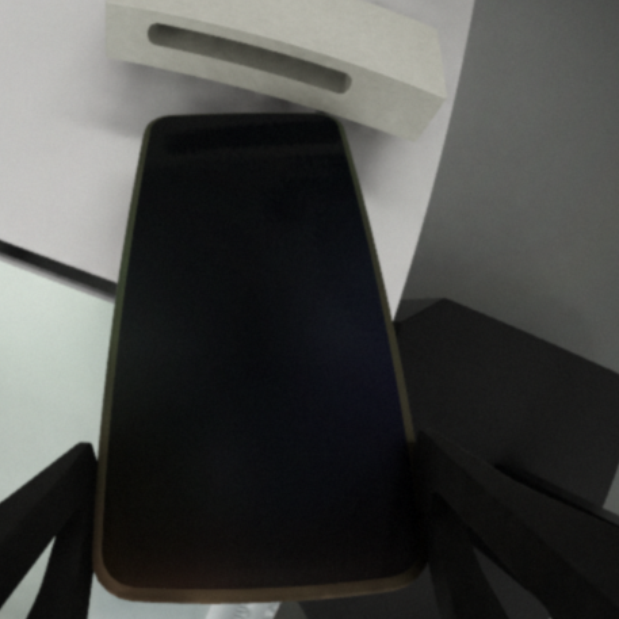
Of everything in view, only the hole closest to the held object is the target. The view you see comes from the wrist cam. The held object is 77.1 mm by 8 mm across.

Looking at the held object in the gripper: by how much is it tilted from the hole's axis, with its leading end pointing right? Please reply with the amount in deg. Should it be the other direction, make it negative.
-10
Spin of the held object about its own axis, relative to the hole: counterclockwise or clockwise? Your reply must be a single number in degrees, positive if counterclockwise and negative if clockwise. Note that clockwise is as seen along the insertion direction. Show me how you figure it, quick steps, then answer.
Across its leading end, its midline runs from (159, 120) to (328, 118)
Matched to the hole, that would run from (158, 106) to (325, 131)
So it's rolled about 12° counterclockwise
Final answer: 12
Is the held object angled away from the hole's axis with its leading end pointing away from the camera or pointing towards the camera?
Away
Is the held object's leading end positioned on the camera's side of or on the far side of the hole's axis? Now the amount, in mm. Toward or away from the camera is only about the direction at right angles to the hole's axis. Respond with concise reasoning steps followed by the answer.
Leading end at (244, 117), hole at (249, 56)
Gap along the axis ≈ 11.5 mm
Pushed straight in, it lands at (249, 99)
Its miss has a component of 41.4 px away from the camera
Scale that way ≈ 1.89 px/mm
Offset = 41.4 / 1.89 = 21.9 mm
Final answer: 21.9 mm to the far side
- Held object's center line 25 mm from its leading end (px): (245, 157)
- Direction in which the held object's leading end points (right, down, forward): [-0.03, -0.83, 0.56]
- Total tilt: 15 deg
